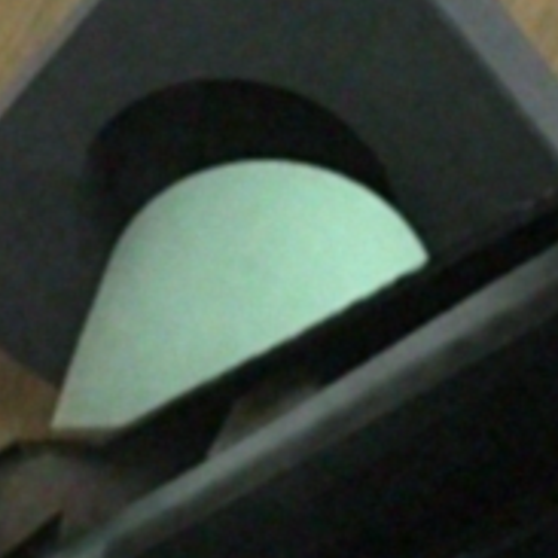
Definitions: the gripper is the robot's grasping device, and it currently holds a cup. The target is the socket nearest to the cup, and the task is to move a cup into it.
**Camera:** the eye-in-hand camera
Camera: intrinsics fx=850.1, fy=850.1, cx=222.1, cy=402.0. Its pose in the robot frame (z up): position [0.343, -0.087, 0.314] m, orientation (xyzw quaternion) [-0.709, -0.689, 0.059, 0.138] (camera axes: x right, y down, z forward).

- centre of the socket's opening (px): (231, 235)
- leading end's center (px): (266, 320)
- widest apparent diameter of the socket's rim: 330 px
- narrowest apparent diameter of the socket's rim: 272 px
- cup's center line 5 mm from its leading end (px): (264, 331)
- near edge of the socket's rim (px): (258, 80)
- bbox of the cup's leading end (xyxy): [106, 160, 437, 447]
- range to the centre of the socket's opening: 21.5 cm
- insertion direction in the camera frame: [0.15, -0.73, 0.67]
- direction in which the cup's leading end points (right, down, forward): [0.14, -0.61, 0.78]
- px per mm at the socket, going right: 4.0
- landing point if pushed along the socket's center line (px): (276, 264)
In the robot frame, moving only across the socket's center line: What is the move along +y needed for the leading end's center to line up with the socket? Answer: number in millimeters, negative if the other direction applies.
-12
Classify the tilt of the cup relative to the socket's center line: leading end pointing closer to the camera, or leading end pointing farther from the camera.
farther
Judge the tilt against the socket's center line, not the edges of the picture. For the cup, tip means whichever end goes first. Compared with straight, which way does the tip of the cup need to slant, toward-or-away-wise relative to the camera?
Toward the camera
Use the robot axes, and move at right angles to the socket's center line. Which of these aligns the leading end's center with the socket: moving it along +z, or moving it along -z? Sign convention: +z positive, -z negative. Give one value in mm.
5
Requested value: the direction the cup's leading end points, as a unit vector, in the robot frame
[-0.79, 0.24, -0.56]
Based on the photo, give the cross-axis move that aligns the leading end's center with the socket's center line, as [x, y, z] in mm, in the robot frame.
[-5.4, -11.9, 4.7]
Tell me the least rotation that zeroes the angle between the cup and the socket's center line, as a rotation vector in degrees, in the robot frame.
[2, 9, 1]
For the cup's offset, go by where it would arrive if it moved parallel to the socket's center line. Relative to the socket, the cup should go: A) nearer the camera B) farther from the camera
A
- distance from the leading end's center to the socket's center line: 14 mm
